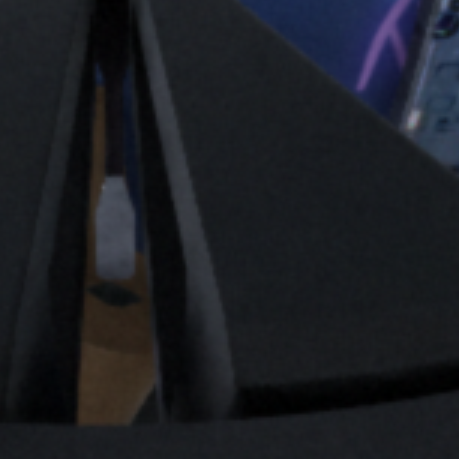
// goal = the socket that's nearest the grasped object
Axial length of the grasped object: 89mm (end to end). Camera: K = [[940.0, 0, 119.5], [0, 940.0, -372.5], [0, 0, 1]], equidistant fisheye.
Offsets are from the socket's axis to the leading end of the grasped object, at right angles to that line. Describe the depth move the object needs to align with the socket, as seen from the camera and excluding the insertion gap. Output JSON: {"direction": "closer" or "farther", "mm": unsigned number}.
{"direction": "closer", "mm": 1.9}
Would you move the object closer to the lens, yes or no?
Yes
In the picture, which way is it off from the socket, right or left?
left
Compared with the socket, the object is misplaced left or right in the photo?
Left
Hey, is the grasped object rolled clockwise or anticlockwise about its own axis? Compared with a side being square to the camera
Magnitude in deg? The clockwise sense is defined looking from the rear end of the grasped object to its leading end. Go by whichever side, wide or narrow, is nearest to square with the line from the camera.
Can't tell exactly from this view: probably between 23° clockwise and 6° anticlockwise. A closer look or another angle would help.
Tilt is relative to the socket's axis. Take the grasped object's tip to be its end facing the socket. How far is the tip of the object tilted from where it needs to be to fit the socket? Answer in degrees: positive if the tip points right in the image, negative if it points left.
+16°
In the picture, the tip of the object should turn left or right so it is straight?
left
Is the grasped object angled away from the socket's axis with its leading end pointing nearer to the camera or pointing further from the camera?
further
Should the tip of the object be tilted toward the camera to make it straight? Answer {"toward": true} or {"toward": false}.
{"toward": true}
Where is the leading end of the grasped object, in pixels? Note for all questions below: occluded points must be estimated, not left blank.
(115, 279)
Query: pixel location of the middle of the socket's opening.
(114, 294)
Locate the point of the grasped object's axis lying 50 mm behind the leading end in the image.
(113, 42)
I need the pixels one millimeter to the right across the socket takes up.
6.2
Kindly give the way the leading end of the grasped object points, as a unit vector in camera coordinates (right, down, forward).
[0.00, 0.98, 0.17]
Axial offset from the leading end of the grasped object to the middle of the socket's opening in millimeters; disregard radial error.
1.8 mm
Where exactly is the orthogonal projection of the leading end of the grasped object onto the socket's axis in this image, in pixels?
(117, 287)
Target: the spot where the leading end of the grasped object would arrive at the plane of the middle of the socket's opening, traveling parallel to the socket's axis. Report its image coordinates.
(112, 285)
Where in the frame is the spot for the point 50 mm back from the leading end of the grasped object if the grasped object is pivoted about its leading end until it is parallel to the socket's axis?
(227, 40)
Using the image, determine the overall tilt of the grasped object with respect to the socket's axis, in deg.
19°
